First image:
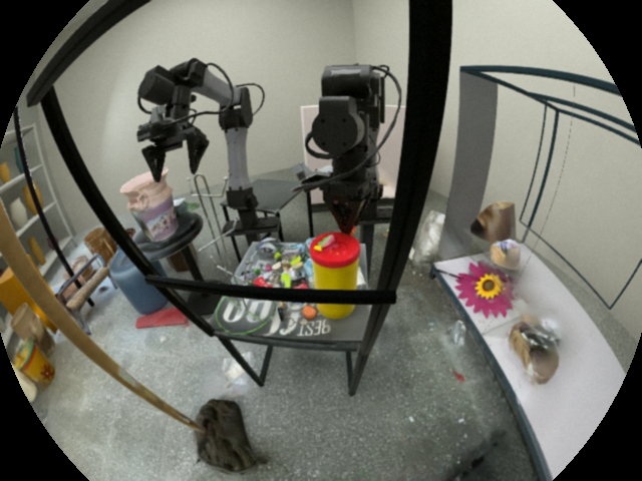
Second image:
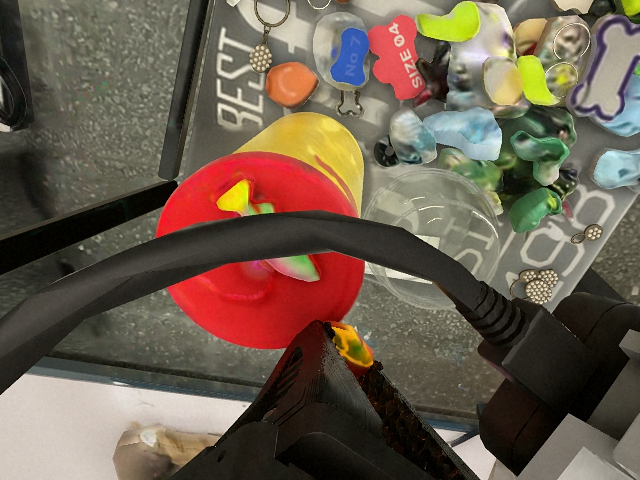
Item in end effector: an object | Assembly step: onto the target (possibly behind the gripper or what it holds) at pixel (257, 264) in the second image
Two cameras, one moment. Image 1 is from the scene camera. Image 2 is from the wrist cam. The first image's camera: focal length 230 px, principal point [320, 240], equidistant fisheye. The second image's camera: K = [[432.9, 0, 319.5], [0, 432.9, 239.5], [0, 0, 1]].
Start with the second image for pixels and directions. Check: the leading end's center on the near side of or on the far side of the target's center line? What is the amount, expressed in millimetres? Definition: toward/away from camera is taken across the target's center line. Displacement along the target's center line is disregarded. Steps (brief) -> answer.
The second image: leading end at [336, 347], target at [257, 264]
The first image: leading end at [348, 230], target at [334, 245]
Let g be the gap along the axis, d the offset away from the second image's camera, and s the offset to the right in the second image
s ≈ 40.4 mm
In the second image it looks 17.8 mm out along the axis: 0.5 g + 0.84 d - 0.2 s = 17.8
In the first image it looks 27.4 mm out along the axis: 0.81 g + 0.02 d + 0.59 s = 27.4
Solving: g = 3.7 mm, d = 28.6 mm
Answer: Far side, 28.6 mm
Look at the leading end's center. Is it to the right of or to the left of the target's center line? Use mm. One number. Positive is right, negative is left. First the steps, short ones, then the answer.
Leading end at [336, 347], target at [257, 264]
Gap along the axis ≈ 3.8 mm
Pushed straight on, it lands at [337, 342]
Its miss has a component of 95.4 px right
Scale that way ≈ 2.36 px/mm
Offset = 95.4 / 2.36 = 40.4 mm
Answer: 40.4
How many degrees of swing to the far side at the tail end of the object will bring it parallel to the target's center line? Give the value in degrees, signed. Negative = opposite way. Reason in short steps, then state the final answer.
If it were straight, the object would be seen about 38° from end-on
It's seen about 38° from end-on
Its tail end leans 38 - 38 = 0°
Answer: 0
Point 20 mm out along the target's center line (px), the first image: [334, 235]
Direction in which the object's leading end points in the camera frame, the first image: [0.05, 0.82, 0.57]
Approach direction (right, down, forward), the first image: [0.05, 0.82, 0.57]
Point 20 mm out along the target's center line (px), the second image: [245, 289]
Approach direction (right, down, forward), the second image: [0.09, -0.40, 0.91]
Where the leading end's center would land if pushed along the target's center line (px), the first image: [348, 232]
